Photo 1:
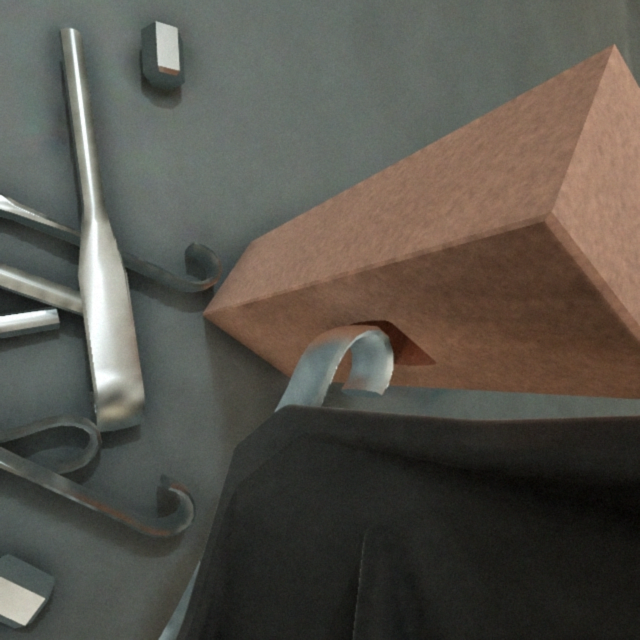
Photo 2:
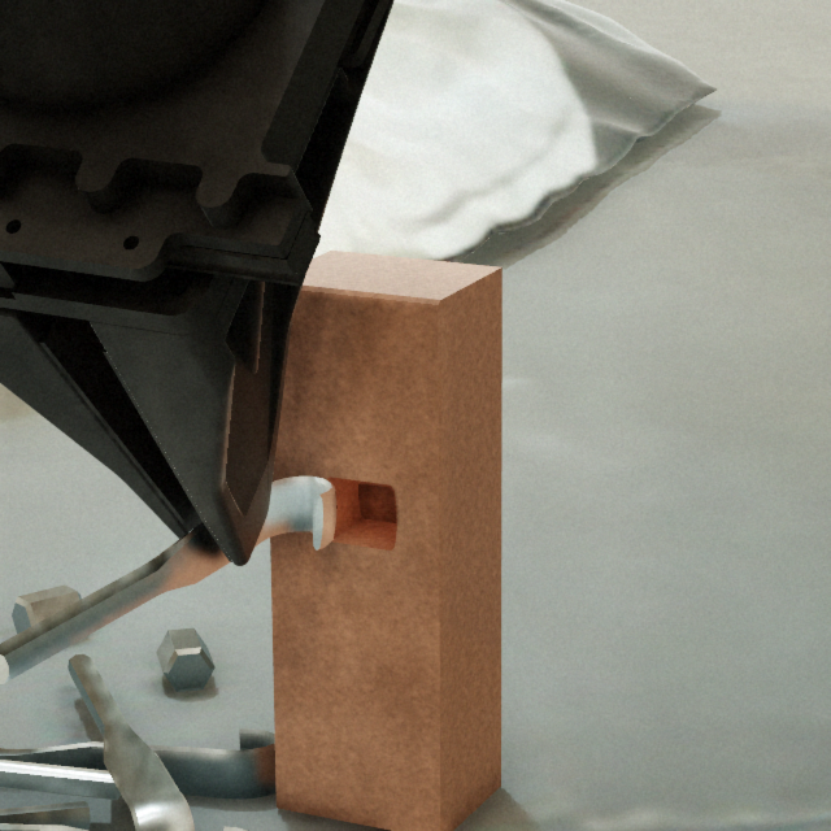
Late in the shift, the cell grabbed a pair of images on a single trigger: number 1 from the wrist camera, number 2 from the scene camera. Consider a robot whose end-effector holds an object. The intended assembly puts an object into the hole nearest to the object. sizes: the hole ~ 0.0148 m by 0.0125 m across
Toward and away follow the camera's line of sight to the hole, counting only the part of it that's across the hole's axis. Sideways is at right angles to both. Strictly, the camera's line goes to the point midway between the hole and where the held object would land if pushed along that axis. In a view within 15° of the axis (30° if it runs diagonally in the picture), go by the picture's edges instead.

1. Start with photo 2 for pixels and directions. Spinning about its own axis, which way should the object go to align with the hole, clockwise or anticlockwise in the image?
It should go anticlockwise.
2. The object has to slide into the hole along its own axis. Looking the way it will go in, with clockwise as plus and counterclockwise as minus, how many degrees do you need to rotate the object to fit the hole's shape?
-3°
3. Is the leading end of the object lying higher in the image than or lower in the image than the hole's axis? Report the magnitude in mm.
5.5 mm higher
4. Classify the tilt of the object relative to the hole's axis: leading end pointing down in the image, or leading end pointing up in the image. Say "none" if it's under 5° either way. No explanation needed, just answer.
none
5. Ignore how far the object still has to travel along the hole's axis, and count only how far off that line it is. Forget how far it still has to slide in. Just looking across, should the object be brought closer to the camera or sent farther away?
closer
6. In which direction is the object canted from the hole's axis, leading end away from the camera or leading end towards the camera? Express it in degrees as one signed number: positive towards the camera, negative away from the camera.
-1
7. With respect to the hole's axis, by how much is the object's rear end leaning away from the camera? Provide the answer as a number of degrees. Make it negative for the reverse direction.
-1
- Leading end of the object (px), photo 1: x=365, y=331
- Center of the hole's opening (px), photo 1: x=391, y=344
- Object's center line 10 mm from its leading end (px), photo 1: x=341, y=380
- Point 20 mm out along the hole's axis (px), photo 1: x=344, y=441
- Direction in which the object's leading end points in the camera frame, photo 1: [0.44, -0.81, 0.39]
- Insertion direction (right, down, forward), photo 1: [0.45, -0.81, 0.37]
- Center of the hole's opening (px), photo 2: x=360, y=513
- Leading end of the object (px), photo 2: x=319, y=503
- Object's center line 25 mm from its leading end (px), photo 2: x=254, y=541
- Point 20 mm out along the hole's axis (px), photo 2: x=309, y=546
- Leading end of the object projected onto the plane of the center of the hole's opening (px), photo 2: x=324, y=500
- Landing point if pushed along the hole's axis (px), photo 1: x=370, y=321
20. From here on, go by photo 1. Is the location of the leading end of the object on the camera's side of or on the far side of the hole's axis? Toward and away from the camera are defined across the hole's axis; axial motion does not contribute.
Camera's side
